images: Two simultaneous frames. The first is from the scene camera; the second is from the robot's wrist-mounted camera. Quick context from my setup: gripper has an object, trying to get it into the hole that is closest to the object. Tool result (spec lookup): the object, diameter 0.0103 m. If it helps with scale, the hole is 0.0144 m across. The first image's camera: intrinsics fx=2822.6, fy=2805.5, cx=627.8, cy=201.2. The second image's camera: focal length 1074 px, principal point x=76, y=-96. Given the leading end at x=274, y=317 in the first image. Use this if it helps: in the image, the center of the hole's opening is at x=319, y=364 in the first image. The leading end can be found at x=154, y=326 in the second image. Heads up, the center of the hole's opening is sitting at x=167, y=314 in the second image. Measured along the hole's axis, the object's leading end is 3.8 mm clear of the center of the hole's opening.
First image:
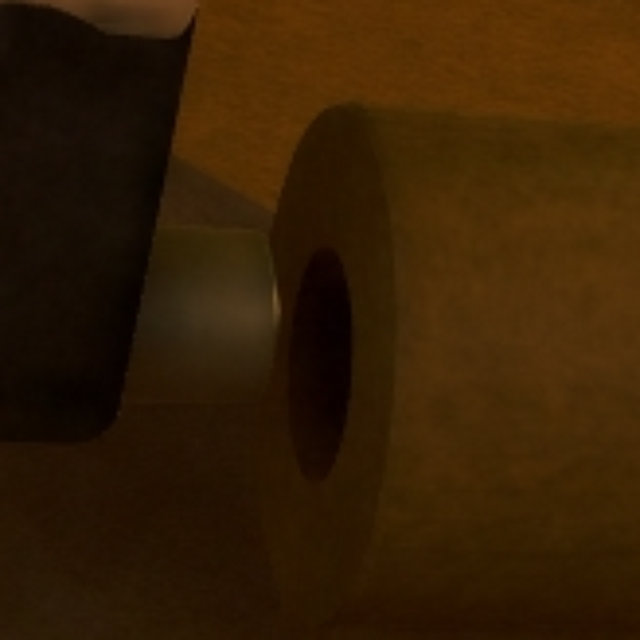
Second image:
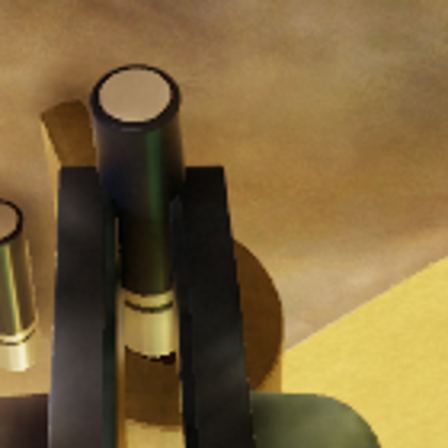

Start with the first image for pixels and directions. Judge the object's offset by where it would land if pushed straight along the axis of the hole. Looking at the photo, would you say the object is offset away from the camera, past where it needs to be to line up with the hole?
No

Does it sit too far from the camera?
No.

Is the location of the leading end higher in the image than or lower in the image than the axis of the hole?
higher

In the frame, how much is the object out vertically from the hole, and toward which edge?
2.7 mm, toward the top edge
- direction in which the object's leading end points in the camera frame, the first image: [0.93, 0.04, 0.35]

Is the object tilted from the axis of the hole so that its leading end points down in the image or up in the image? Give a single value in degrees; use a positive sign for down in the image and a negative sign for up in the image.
-1
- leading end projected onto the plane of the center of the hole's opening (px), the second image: x=155, y=341
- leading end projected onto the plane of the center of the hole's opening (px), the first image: x=337, y=320
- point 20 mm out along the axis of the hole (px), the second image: x=161, y=227
